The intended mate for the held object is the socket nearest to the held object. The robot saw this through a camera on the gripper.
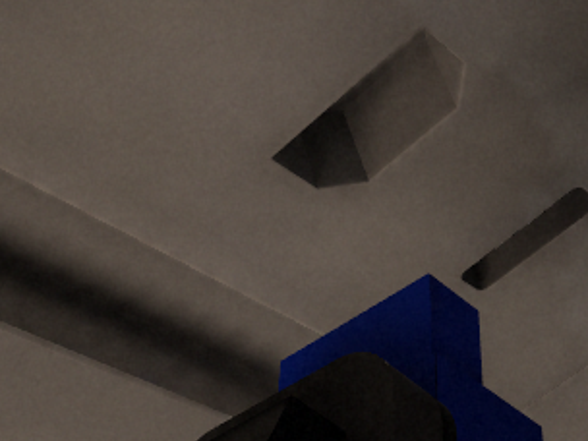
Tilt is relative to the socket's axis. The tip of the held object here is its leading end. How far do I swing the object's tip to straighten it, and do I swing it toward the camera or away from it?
4°, toward the camera

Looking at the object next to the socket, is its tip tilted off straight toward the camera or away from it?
Its tip is tilted off away from the camera.
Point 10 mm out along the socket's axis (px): [408, 196]
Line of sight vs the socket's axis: 44°
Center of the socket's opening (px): [379, 122]
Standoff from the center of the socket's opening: 23.8 mm
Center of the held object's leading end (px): [385, 343]
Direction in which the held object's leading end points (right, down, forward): [0.00, -0.80, 0.60]

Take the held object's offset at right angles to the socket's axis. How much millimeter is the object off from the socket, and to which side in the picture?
6.2 mm to the left

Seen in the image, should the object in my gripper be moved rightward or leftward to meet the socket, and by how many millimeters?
Rightward, 6.2 mm
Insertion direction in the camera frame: [-0.27, -0.78, 0.57]

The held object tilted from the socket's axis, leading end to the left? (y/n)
No

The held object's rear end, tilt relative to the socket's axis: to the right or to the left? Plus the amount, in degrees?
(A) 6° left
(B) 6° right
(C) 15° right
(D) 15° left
D
